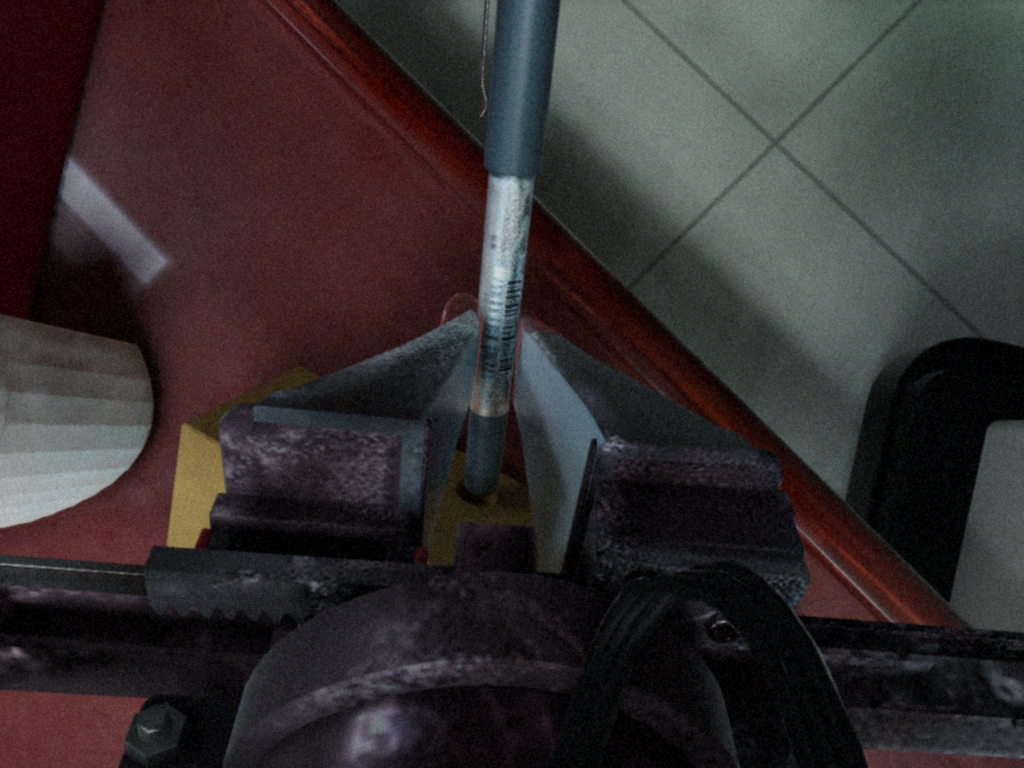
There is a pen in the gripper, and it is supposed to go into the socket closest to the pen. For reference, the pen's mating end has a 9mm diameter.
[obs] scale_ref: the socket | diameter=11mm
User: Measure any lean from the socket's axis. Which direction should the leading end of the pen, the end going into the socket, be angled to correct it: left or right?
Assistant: left

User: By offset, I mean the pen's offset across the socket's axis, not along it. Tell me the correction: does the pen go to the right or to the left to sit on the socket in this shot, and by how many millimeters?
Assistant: To the left, 0.8 millimeters

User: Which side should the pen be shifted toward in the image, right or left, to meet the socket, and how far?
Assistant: Left, 0.8 mm

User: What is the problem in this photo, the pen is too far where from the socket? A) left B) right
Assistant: B

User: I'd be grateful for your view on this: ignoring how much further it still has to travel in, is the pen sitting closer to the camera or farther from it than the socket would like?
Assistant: closer
